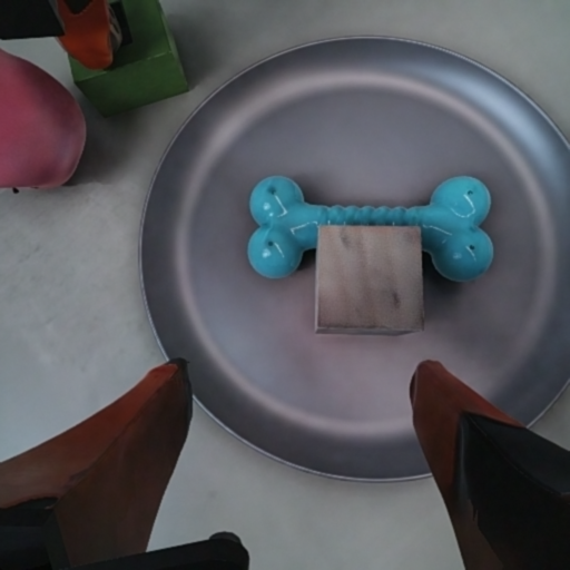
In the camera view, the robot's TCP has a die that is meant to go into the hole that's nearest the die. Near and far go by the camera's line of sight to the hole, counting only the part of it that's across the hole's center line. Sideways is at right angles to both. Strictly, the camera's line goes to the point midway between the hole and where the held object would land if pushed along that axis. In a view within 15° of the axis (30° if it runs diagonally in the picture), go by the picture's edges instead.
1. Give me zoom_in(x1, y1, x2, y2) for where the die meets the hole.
zoom_in(20, 0, 190, 170)
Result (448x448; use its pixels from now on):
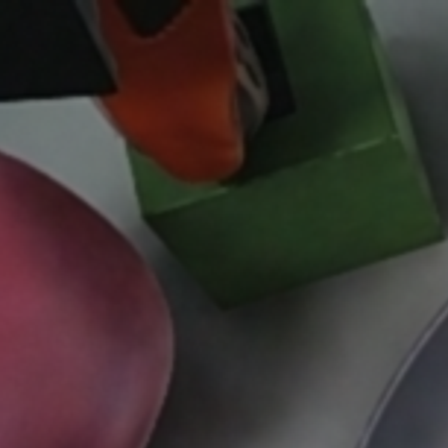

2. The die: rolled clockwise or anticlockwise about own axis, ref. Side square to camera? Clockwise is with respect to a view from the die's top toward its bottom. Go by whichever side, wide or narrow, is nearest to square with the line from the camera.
clockwise

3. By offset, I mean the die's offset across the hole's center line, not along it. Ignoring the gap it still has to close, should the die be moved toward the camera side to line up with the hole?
No

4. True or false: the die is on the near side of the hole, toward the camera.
True

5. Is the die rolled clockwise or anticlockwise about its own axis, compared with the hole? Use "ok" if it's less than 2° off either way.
ok

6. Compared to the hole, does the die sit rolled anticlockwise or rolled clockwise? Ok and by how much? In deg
0.0°

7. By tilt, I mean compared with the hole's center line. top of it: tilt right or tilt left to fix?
right

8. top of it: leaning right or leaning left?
left

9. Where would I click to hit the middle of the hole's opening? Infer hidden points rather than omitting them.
(212, 77)

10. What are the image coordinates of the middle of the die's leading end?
(209, 107)

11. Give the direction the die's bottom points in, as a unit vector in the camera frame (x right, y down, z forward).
[0.16, 0.13, 0.98]

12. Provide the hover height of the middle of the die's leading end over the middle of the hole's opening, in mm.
3.4 mm

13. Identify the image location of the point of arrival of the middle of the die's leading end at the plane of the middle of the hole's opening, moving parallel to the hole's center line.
(217, 119)

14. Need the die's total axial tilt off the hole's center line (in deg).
6.7°
